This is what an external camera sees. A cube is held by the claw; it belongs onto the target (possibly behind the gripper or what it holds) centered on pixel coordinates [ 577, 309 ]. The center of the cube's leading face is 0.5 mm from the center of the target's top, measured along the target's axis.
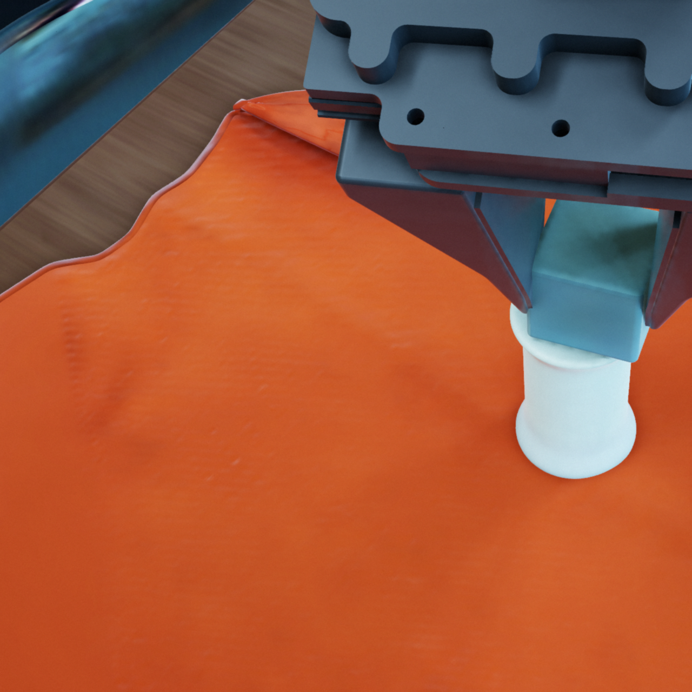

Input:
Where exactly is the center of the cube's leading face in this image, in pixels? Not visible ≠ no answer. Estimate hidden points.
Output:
(596, 310)
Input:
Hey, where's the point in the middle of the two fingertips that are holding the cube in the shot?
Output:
(587, 291)
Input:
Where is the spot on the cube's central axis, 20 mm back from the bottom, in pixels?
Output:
(599, 249)
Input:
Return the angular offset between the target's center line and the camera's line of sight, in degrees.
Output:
37°
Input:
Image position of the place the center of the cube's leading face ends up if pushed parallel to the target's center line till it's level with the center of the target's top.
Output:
(596, 312)
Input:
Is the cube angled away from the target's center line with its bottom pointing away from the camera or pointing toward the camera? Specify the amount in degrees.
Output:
Toward, 1°
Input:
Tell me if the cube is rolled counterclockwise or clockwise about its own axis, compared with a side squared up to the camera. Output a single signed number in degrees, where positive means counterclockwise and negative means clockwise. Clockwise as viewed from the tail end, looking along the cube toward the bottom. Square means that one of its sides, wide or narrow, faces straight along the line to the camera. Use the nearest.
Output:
-15
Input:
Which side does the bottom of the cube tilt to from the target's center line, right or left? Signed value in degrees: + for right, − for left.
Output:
0
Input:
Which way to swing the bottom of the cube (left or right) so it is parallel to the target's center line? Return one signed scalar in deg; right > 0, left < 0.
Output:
0
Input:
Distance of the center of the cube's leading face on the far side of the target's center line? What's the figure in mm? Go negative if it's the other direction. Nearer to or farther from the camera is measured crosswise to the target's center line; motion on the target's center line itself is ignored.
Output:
-1
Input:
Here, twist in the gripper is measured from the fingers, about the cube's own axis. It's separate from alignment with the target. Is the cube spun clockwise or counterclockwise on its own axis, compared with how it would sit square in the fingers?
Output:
Clockwise
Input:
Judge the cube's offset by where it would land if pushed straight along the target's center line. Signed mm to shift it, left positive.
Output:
4 mm
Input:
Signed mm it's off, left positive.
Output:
-4 mm
